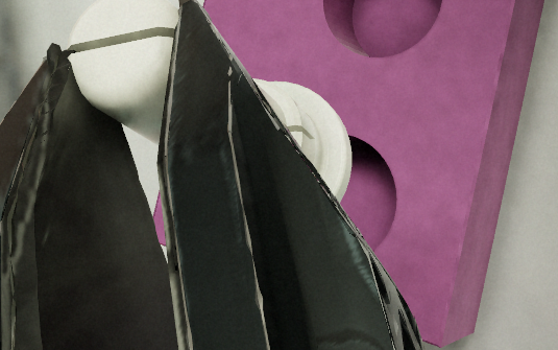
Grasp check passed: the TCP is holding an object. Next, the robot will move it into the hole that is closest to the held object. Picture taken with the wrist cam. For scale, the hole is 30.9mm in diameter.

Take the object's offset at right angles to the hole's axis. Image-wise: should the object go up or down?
Down
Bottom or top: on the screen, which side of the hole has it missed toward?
top
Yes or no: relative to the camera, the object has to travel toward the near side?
No
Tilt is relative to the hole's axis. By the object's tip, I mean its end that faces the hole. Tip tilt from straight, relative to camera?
6° away from the camera.
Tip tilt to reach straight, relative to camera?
6° toward the camera.
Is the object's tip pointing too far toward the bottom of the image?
Yes
